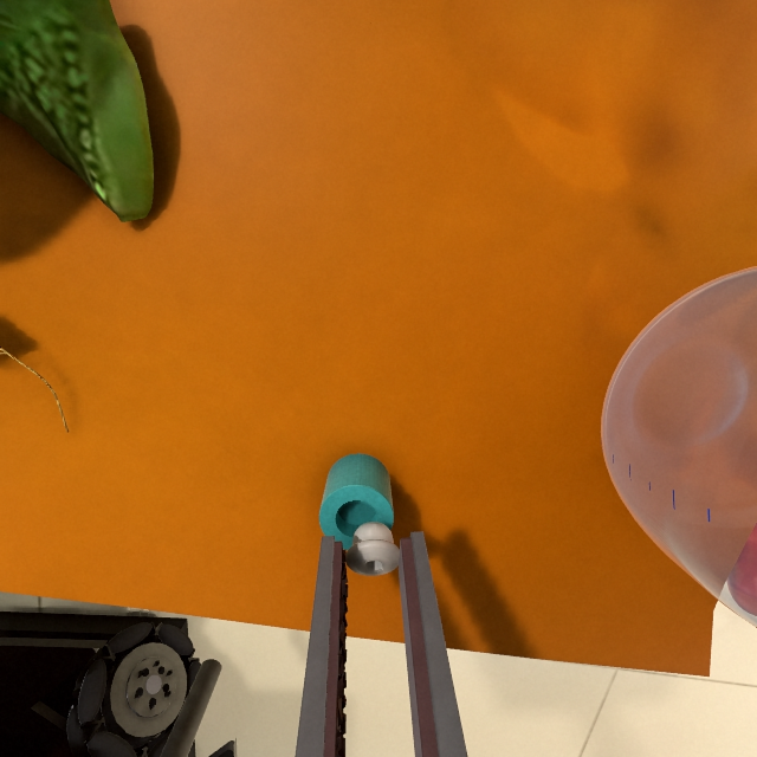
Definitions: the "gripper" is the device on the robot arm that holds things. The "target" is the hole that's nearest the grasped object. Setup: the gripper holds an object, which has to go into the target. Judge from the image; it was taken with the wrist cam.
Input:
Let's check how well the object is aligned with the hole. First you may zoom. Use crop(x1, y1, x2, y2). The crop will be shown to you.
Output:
crop(290, 480, 420, 610)
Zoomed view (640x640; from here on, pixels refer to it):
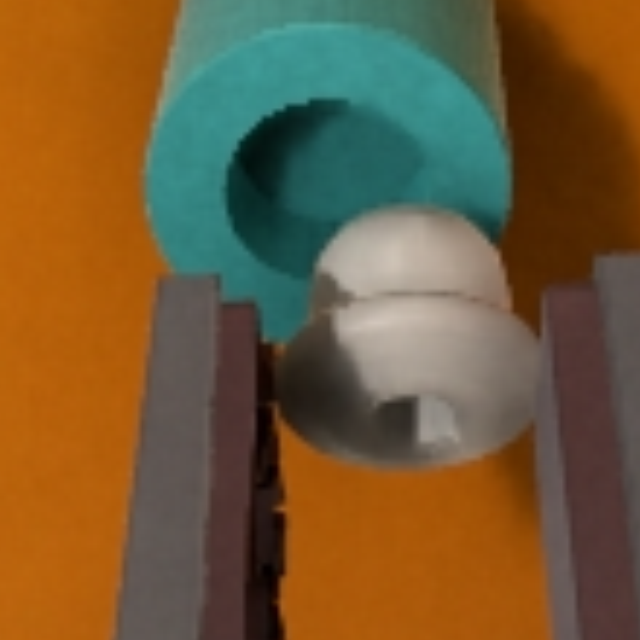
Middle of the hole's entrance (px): (328, 192)
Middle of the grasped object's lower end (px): (407, 249)
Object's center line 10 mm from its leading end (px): (412, 395)
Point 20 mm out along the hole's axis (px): (315, 407)
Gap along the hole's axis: 2.4 mm
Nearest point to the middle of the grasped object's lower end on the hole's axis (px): (326, 214)
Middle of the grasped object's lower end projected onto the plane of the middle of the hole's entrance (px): (407, 226)
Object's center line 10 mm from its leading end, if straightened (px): (408, 353)

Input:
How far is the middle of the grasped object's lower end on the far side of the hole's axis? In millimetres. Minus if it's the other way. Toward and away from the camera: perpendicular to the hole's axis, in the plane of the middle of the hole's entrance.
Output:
2.5

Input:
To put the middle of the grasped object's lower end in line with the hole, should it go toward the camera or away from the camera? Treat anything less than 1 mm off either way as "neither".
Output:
Toward

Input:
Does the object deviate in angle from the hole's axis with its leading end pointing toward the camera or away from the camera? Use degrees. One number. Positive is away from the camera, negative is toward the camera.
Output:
-21

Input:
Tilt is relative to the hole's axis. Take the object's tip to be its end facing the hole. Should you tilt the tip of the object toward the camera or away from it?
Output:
away

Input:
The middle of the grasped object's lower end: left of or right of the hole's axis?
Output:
Right
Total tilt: 21 deg
